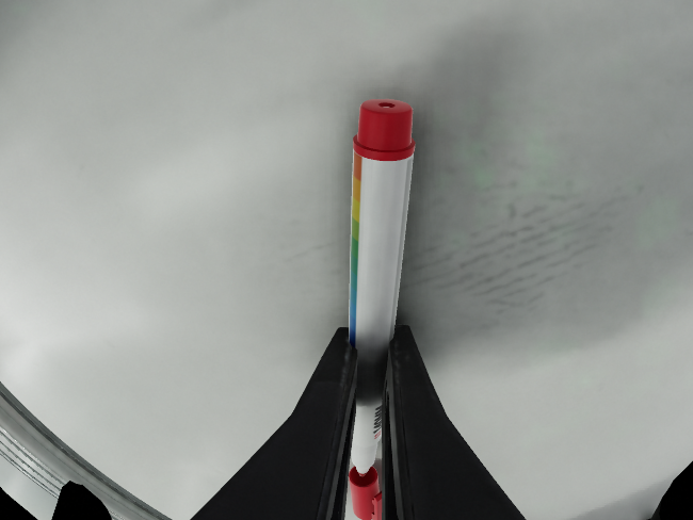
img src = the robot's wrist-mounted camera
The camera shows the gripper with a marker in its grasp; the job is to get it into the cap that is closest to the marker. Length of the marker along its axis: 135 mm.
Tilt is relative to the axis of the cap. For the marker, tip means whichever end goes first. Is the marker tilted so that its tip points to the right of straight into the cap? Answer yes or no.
no

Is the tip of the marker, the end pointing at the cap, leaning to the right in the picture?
No

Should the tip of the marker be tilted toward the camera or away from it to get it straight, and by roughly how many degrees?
Toward the camera, 2°

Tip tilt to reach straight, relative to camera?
2° toward the camera.
